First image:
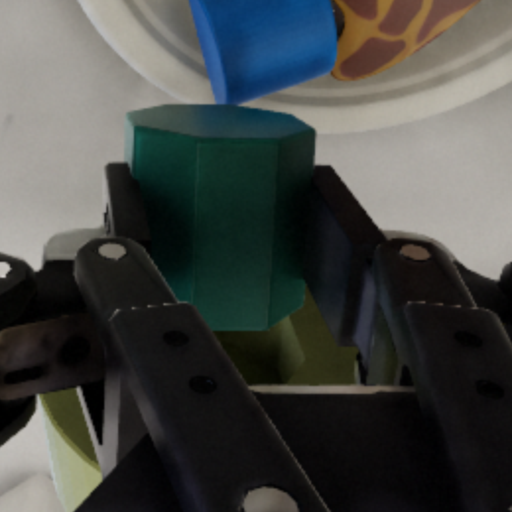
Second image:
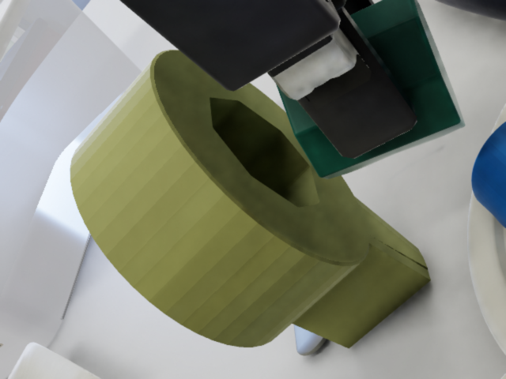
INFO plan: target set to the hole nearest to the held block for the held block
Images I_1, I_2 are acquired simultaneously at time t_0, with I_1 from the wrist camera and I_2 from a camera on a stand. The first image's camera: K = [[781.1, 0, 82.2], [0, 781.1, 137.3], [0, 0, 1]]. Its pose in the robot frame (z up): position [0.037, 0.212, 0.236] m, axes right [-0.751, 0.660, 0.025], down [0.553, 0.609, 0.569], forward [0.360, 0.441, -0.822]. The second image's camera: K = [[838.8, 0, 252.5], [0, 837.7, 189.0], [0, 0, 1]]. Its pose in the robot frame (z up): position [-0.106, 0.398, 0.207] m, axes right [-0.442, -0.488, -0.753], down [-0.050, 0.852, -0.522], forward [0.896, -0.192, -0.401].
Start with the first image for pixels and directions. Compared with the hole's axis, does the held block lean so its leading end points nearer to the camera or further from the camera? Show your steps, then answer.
If it were straight, the held block would be seen about 44° from end-on
It's seen about 66° from end-on
Its tail end leans 66 - 44 = 22° further from the camera, so its leading end points nearer to the camera
Answer: Nearer
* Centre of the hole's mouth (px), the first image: (206, 339)
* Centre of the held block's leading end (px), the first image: (208, 294)
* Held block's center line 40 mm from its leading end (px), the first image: (217, 118)
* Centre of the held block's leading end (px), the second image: (302, 117)
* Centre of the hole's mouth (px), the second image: (267, 151)
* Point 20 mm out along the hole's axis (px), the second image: (314, 102)
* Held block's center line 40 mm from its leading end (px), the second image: (439, 60)
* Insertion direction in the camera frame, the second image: [-0.65, 0.65, 0.38]
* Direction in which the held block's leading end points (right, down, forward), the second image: [-0.89, 0.36, 0.28]
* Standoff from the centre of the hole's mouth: 14.4 mm
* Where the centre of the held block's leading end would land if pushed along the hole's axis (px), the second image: (268, 152)
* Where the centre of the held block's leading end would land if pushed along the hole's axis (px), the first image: (208, 337)

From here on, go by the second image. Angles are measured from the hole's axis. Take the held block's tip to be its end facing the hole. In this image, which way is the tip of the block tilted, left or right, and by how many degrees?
Left, 22 degrees
